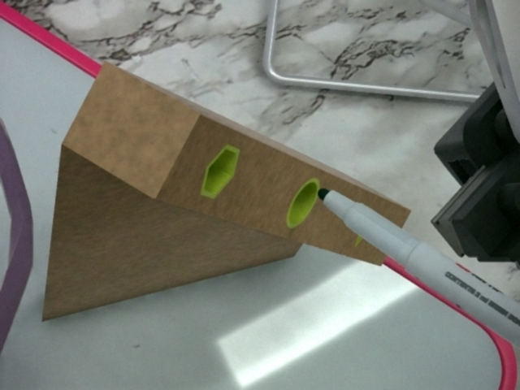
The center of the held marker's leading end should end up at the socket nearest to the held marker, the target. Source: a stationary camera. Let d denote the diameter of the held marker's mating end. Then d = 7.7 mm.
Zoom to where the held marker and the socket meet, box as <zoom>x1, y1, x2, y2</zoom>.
<zoom>280, 100, 420, 240</zoom>
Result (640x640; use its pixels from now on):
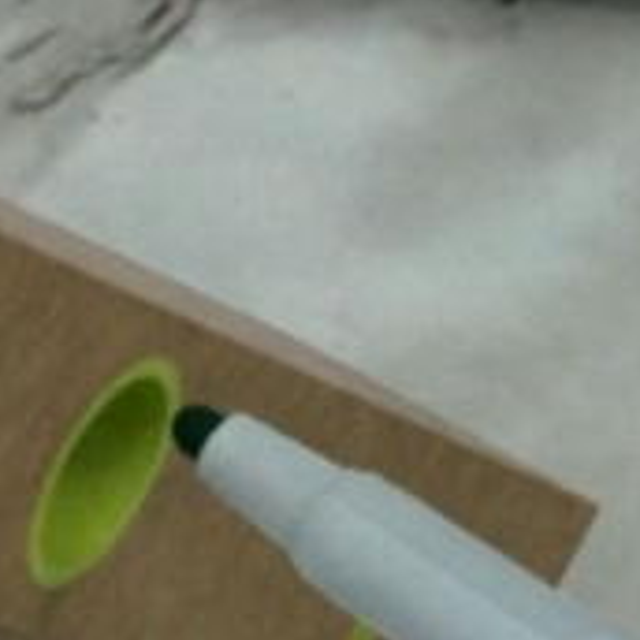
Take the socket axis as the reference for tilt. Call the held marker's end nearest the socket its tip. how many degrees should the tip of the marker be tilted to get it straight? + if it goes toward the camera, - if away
+3.0°
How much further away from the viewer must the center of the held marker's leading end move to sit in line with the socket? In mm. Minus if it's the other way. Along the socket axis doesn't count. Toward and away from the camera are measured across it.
6
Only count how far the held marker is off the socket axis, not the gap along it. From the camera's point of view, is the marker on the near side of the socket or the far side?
The near side.
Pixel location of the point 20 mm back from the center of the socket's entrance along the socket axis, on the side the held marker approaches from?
(365, 620)
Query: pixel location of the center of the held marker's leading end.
(176, 416)
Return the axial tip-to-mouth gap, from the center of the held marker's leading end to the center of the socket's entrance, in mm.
5 mm
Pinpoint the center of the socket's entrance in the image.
(104, 472)
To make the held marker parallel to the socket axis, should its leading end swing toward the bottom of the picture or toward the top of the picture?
down
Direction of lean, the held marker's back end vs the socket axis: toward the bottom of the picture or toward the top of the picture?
down
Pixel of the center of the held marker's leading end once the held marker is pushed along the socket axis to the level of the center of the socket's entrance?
(117, 383)
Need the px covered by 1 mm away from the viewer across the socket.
5.9
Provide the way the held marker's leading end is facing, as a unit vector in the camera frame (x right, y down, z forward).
[-0.74, -0.51, 0.44]
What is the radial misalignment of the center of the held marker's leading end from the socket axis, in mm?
8 mm
